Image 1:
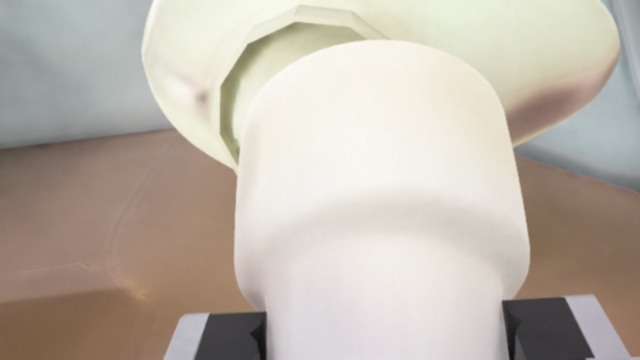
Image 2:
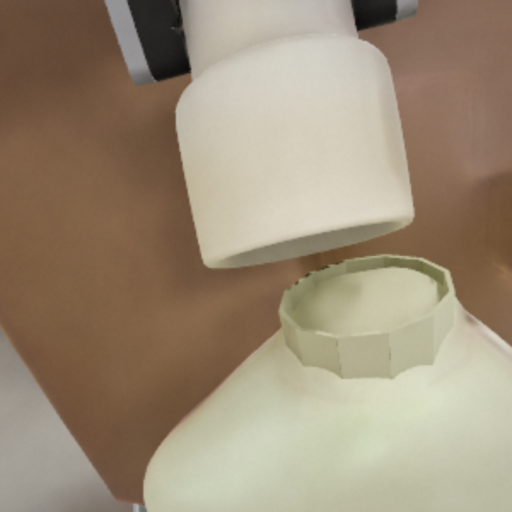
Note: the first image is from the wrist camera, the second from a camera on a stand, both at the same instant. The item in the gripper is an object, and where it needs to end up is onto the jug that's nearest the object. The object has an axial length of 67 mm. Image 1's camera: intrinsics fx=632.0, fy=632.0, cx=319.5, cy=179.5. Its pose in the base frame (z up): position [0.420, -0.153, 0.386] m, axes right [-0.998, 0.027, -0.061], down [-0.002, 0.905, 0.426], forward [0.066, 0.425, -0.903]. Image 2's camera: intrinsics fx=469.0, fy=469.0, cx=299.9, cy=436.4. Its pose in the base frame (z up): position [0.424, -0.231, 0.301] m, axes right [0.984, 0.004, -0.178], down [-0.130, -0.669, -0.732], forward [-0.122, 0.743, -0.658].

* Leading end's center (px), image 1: [372, 141]
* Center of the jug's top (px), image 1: [314, 120]
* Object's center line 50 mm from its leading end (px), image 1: [384, 351]
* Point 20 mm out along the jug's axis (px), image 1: [308, 151]
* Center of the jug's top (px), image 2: [363, 291]
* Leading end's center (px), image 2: [308, 247]
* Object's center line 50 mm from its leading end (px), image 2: [269, 32]
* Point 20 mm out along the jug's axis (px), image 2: [356, 221]
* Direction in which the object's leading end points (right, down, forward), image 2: [0.20, 0.94, 0.29]
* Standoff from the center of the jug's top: 15.6 mm
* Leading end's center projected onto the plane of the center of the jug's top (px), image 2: [316, 299]
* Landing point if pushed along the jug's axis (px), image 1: [371, 118]
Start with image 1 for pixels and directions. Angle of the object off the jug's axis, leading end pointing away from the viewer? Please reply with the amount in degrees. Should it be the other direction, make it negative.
-24
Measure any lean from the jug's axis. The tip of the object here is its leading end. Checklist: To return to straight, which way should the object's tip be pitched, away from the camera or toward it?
The tip should be pitched 24° away from the camera.
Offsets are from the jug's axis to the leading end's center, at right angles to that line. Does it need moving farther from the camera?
Yes.
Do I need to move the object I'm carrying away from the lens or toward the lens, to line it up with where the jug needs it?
I need to move it away from the lens.
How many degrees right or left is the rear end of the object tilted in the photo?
4° right.
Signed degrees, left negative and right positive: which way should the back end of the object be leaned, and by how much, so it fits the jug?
-4°
